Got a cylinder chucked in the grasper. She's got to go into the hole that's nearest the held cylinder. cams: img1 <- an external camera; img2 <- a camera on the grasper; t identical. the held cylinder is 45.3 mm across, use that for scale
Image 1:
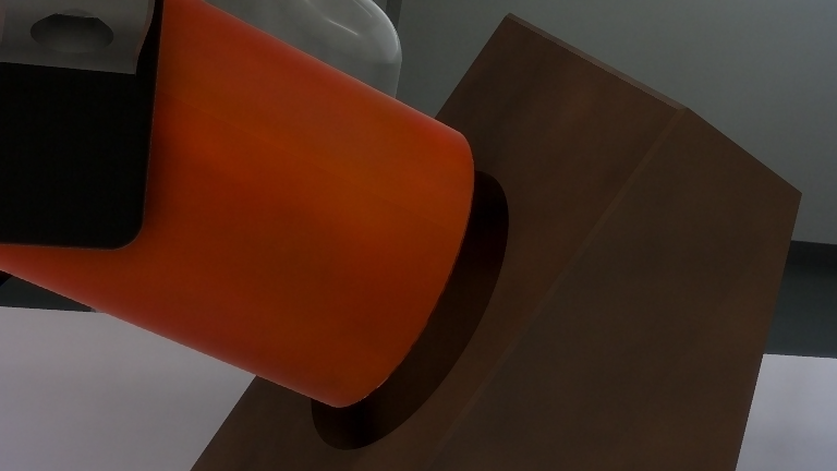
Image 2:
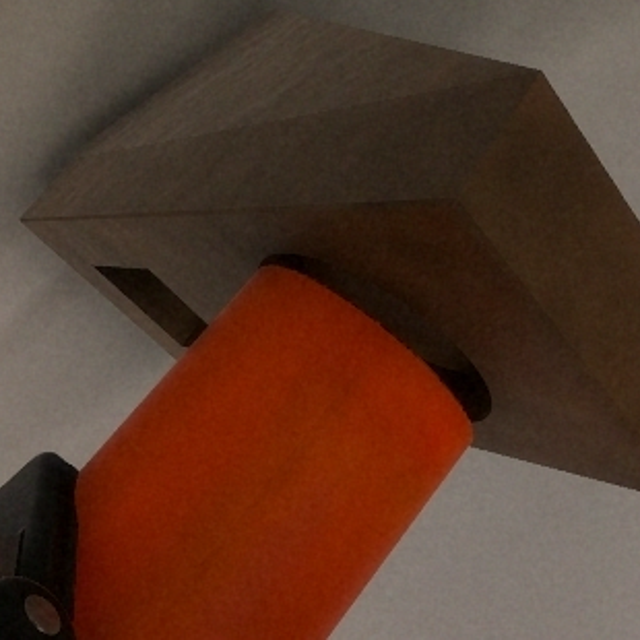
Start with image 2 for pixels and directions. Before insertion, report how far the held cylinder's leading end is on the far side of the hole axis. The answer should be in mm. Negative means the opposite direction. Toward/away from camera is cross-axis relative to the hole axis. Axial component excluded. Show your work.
Image 2: leading end at (362, 356), hole at (370, 342)
Image 1: leading end at (391, 266), hole at (404, 306)
Let g be the gap along the axis, d the offset away from image 2's camera, and s the offset to the right in image 2
s ≈ 0.2 mm
In image 2 it looks 2.6 mm out along the axis: 0.94 g + 0.33 d = 2.6
In image 1 it looks -4.1 mm across the axis (down is positive): 0.91 d - 0.42 s = -4.1
Solving: g = 4.3 mm, d = -4.4 mm
So: -4.4
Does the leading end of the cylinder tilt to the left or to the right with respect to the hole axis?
right
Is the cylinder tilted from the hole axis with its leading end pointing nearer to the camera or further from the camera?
nearer
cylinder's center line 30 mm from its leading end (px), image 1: (213, 184)
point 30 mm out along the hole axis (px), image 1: (239, 208)
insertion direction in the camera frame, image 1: [0.77, 0.48, 0.41]
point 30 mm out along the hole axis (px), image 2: (273, 488)
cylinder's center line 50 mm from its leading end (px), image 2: (160, 605)
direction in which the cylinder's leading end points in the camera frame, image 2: [0.62, -0.73, 0.29]
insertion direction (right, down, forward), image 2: [0.54, -0.76, 0.37]
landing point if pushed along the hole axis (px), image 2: (375, 335)
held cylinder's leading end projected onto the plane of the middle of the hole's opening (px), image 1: (414, 280)
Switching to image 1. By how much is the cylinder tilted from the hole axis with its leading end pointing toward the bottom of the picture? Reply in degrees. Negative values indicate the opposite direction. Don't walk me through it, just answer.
-6
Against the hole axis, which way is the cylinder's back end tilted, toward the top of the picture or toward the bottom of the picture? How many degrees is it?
down, 6°
